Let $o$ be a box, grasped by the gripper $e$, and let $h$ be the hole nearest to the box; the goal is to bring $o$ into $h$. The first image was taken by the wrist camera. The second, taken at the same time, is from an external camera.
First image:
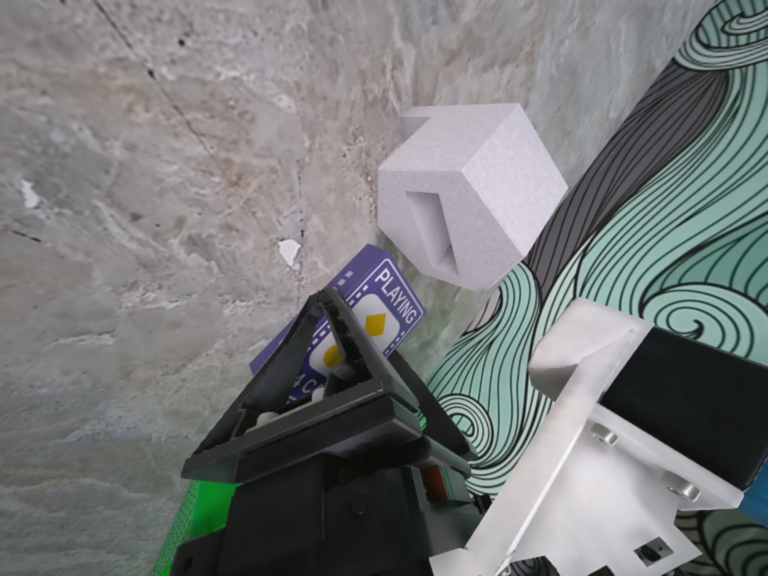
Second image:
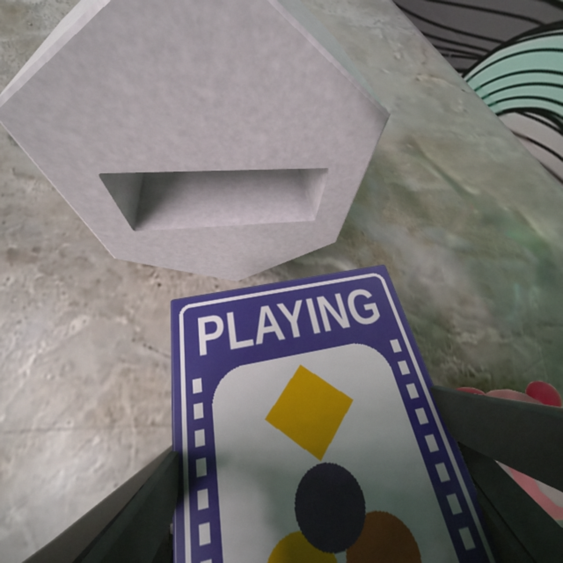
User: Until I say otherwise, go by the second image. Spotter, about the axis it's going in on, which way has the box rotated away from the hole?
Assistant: Counterclockwise
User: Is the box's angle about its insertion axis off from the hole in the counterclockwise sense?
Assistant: Yes.
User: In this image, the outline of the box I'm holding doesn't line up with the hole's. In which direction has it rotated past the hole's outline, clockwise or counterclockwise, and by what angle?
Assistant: Counterclockwise, 5°.
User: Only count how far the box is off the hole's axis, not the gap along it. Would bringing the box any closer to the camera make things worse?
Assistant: No
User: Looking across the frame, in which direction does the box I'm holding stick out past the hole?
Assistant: To the right.
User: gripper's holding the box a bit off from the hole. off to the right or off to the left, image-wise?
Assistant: to the right
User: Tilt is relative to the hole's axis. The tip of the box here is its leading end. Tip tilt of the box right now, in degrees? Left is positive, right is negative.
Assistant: +2°
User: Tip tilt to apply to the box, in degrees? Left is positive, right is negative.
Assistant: -2°
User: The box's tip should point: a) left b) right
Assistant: b
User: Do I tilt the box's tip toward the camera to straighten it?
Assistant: No.
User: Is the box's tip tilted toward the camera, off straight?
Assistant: Yes.
